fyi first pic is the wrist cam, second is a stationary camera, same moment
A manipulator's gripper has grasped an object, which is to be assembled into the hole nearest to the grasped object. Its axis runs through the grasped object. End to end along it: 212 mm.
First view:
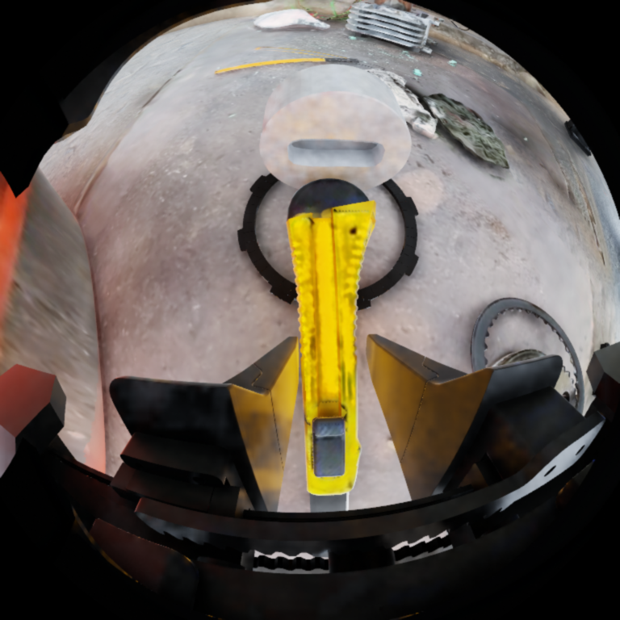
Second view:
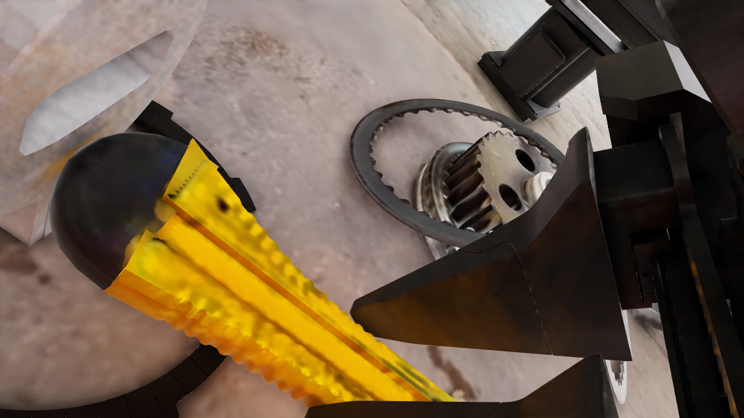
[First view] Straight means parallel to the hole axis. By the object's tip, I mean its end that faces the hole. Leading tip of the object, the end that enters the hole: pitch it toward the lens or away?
Away
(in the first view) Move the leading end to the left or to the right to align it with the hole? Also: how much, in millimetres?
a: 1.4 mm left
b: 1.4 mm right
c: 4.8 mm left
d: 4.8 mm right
d
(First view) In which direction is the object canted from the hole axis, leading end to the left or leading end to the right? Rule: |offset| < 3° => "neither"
neither
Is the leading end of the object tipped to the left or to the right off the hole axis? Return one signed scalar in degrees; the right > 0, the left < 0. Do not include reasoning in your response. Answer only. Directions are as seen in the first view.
-1
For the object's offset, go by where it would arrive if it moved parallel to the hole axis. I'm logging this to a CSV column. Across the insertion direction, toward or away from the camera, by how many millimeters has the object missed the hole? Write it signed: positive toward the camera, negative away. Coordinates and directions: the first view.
-20.4
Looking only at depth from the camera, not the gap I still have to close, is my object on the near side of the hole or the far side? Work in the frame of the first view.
It's on the far side.
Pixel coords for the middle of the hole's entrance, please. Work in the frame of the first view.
(336, 153)
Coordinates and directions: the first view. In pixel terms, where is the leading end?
(328, 181)
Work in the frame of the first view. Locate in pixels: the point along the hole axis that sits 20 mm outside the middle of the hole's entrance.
(339, 187)
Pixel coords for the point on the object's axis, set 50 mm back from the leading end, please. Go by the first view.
(334, 273)
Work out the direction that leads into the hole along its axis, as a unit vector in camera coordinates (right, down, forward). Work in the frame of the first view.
[-0.01, -0.99, 0.16]
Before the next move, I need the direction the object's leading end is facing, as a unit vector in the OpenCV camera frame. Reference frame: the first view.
[-0.03, -0.99, 0.11]
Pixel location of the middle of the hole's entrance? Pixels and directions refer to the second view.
(105, 88)
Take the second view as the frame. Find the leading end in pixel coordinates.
(77, 154)
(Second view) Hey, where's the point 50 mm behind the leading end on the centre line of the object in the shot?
(250, 285)
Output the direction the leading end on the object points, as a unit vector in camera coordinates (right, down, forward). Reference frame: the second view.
[-0.74, -0.63, -0.23]
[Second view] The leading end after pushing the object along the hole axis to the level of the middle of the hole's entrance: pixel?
(75, 153)
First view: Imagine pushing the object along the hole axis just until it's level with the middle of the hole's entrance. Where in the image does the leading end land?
(328, 180)
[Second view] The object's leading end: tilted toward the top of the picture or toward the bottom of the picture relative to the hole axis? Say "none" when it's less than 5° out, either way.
none
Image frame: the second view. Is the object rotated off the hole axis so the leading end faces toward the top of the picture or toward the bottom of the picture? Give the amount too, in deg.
up, 1°
